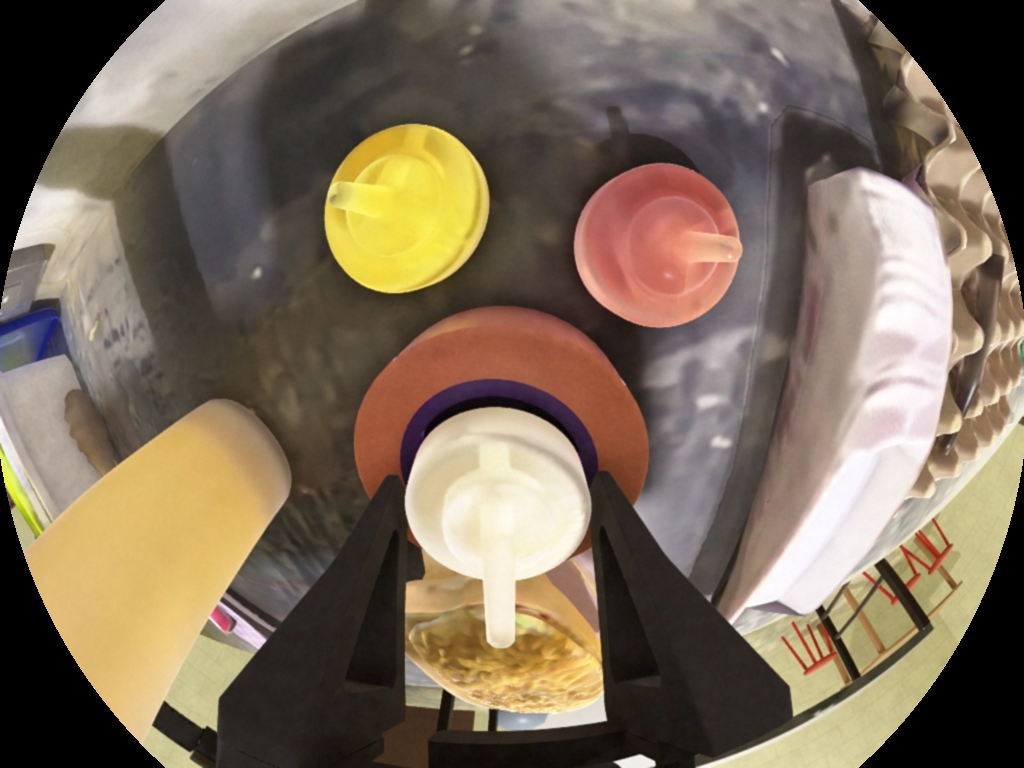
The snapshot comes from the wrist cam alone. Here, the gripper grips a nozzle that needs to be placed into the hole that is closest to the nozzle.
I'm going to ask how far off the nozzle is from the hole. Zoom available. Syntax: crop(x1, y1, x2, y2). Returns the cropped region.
crop(260, 230, 720, 690)
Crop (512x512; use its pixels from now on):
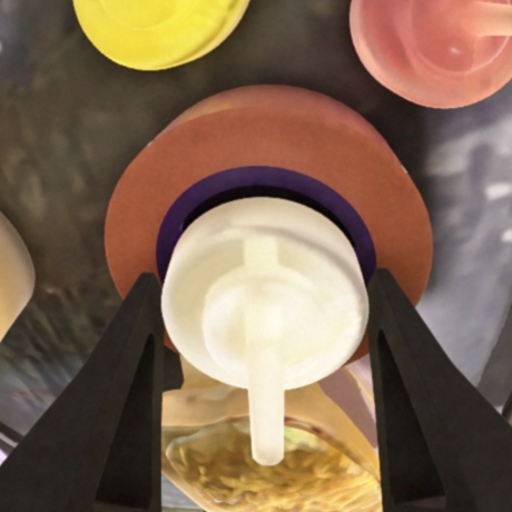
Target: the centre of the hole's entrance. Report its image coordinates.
[265, 276]
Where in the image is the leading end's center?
[264, 285]
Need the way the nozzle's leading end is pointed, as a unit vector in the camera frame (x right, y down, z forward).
[-0.04, -0.36, 0.93]
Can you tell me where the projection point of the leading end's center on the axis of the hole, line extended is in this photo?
[264, 285]
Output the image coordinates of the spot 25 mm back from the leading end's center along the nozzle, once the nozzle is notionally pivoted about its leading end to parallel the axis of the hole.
[258, 351]
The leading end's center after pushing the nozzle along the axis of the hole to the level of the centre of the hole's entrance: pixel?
[265, 276]
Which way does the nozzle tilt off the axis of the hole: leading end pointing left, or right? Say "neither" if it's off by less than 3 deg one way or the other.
Left
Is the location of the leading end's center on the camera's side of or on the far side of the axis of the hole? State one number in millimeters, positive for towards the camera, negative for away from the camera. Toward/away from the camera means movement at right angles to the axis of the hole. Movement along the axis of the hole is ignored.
0
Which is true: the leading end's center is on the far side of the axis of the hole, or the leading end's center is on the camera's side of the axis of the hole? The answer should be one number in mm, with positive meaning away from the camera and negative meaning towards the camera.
0
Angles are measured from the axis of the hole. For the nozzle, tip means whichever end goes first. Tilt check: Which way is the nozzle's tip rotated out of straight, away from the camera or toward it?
The tip is rotated 2° away from the camera.
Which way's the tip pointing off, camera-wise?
Away from the camera.
